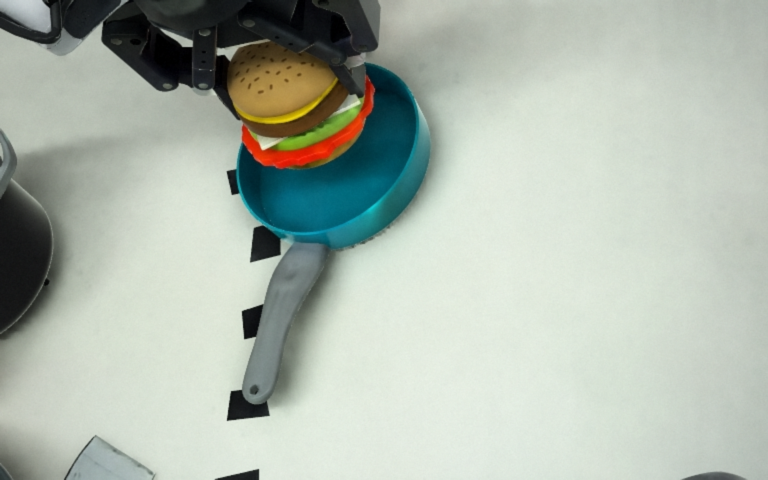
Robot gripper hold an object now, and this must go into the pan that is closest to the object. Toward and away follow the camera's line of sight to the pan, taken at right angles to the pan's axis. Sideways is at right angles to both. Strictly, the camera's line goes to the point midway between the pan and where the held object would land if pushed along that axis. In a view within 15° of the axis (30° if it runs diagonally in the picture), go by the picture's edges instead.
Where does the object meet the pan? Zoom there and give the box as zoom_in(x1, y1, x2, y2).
zoom_in(210, 0, 510, 300)
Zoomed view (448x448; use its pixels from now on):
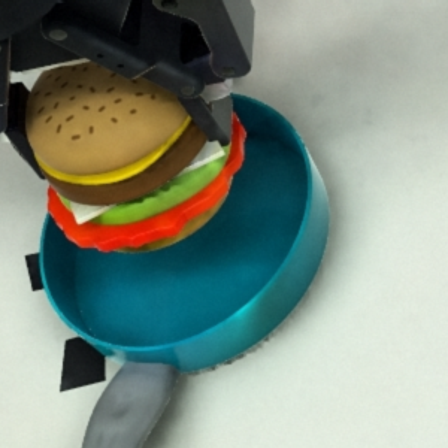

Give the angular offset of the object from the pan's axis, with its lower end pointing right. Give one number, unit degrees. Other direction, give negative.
-8

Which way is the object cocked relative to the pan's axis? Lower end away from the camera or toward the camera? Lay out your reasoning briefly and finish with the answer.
If it were straight, the object would be seen about 42° from end-on
It's seen about 51° from end-on
Its rear end leans 51 - 42 = 9° away from the camera, so its lower end points toward the camera
So: toward

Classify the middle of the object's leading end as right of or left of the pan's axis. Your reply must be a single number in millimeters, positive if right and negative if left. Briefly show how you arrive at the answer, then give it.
Lower end at [159, 196], pan at [173, 218]
Gap along the axis ≈ 14.5 mm
Pushed straight in, it lands at [175, 216]
Its miss has a component of 3.4 px right
Scale that way ≈ 2.63 px/mm
Offset = 3.4 / 2.63 = 1.3 mm
So: 1.3
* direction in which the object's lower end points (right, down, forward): [0.35, 0.64, 0.69]
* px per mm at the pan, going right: 2.6
